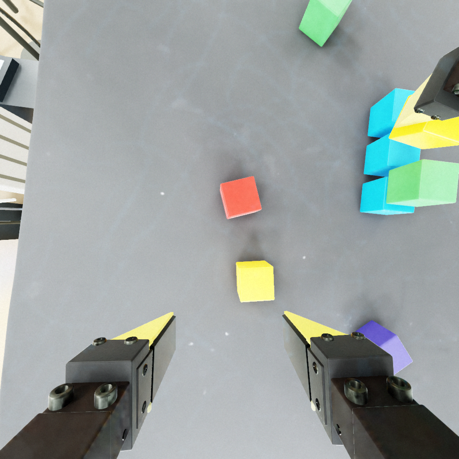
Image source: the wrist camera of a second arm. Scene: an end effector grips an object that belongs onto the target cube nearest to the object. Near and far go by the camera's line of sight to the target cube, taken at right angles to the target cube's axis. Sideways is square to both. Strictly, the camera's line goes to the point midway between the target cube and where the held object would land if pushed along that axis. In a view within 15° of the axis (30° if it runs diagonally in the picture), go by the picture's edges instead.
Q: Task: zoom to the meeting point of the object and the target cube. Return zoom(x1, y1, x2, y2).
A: zoom(309, 70, 459, 220)
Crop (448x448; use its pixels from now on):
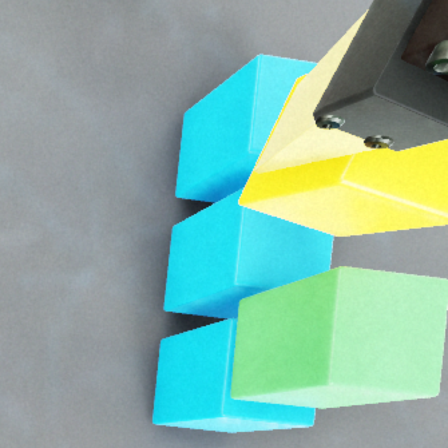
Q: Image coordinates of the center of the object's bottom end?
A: (317, 160)
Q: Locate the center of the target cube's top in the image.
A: (287, 240)
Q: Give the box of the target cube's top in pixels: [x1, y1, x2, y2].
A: [234, 184, 340, 297]
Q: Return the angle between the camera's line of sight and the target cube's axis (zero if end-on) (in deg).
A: 47°
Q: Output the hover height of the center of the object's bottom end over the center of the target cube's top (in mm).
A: 25.6 mm
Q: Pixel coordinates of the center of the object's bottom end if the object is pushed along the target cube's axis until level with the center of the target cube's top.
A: (231, 205)
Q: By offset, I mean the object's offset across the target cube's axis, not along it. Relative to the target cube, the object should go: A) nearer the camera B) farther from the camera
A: B
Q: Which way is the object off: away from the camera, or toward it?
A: toward
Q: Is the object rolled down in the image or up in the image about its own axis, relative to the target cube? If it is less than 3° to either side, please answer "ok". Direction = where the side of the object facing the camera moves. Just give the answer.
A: up
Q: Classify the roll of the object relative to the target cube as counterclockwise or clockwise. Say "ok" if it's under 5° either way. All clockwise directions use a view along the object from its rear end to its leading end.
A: clockwise
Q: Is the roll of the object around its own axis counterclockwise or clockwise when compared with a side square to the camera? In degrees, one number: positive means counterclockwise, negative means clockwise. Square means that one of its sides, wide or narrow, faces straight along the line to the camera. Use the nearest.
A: -30
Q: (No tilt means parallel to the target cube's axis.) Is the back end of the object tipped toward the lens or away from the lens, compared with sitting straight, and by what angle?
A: Toward the lens, 11°
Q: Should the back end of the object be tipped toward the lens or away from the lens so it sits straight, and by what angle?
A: Away from the lens, 11°
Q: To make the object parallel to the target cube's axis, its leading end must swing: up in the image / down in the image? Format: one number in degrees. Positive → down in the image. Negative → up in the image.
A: 13
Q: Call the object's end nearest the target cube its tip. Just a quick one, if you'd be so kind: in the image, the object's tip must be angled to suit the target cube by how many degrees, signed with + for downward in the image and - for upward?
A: +13°
